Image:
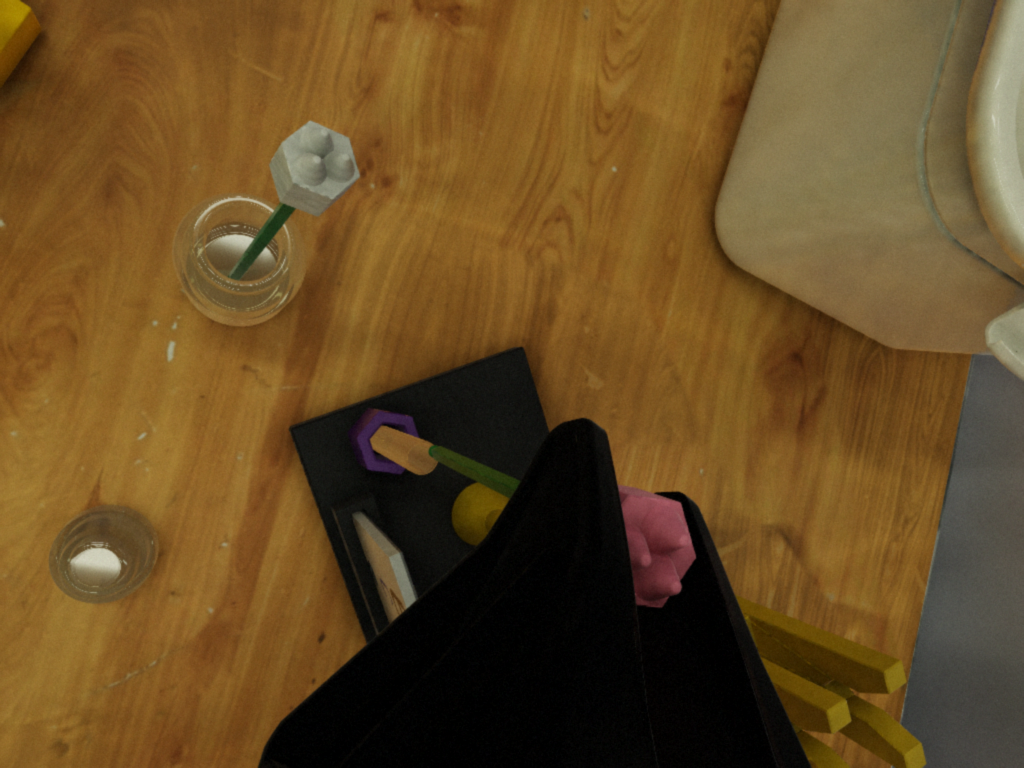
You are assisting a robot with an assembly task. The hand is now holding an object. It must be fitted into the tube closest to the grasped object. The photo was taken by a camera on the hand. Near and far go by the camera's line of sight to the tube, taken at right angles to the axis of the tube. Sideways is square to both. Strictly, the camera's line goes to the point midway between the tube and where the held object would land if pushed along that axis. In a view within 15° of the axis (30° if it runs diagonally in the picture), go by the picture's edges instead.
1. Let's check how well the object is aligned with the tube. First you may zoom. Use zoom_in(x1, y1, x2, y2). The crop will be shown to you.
zoom_in(400, 410, 500, 510)
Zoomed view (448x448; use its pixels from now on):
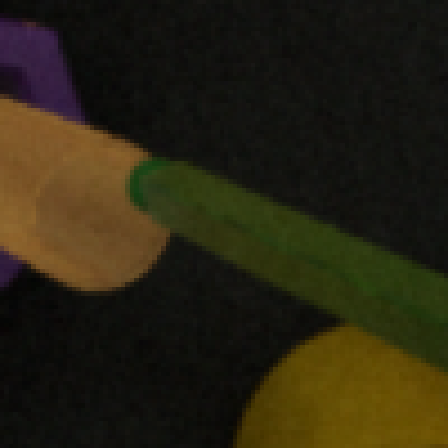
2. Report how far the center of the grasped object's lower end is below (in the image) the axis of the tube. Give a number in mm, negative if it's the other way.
-3.9
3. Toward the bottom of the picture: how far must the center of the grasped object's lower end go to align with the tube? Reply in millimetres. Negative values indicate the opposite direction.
+3.9
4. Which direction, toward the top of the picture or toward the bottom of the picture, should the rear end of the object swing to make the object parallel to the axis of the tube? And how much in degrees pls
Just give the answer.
1° up
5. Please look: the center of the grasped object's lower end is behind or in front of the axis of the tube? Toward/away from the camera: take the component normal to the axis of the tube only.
Behind
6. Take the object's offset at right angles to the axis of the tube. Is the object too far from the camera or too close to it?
Too far from the camera, by 1.6 mm.
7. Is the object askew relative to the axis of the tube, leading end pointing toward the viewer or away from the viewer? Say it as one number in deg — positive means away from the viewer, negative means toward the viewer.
0
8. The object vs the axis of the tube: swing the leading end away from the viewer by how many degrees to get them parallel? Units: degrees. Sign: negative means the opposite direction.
0
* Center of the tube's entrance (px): (99, 214)
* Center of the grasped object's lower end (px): (148, 182)
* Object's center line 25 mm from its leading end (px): (238, 225)
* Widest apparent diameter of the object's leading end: 54 px
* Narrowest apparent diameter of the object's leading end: 50 px
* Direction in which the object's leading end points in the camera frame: [-0.37, -0.04, 0.93]
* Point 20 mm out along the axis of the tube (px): (168, 245)
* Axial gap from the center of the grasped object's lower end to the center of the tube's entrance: 3.6 mm
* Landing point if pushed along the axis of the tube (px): (136, 177)
